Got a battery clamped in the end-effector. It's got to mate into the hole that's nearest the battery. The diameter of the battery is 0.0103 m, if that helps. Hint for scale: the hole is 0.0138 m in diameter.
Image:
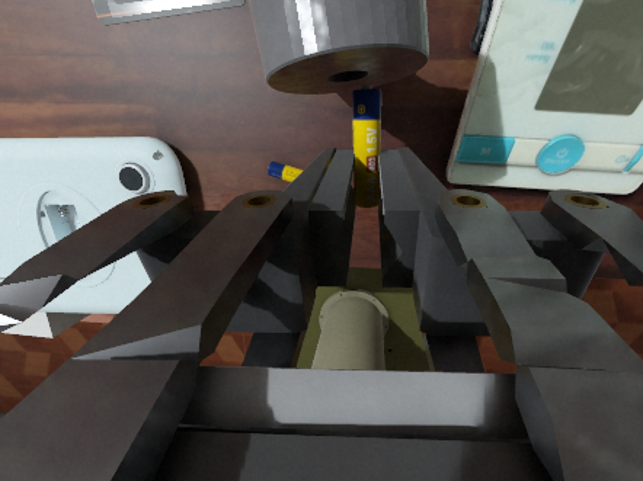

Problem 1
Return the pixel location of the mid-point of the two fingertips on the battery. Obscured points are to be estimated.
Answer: (367, 177)
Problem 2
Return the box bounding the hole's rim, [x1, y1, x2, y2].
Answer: [327, 70, 368, 82]
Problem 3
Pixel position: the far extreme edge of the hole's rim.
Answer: (349, 81)
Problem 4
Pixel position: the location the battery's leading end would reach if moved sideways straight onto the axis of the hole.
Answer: (349, 86)
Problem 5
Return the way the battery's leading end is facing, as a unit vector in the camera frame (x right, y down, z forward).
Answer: [-0.01, -0.93, -0.38]
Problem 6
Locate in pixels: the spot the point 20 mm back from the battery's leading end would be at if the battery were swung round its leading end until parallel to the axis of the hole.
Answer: (373, 144)
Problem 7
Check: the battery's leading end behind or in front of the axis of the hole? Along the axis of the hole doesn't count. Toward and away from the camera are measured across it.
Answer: behind
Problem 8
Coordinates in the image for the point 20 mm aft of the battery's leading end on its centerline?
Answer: (366, 144)
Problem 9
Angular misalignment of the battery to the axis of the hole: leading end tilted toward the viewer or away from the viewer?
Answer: toward
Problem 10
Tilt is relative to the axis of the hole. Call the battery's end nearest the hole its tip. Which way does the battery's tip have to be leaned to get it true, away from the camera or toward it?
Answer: Away
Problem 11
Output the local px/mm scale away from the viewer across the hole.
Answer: 0.7
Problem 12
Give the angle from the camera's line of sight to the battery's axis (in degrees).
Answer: 86
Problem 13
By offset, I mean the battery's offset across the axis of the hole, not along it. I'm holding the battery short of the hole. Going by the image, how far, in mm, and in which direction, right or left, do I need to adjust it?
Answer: 6 mm, left
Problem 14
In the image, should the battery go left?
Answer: Yes
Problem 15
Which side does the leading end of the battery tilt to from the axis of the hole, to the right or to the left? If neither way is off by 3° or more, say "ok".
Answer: right
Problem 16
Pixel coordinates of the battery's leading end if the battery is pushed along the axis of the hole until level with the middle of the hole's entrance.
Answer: (365, 76)
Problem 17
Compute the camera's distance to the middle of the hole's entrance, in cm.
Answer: 9.9 cm
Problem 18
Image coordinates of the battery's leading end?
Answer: (366, 85)
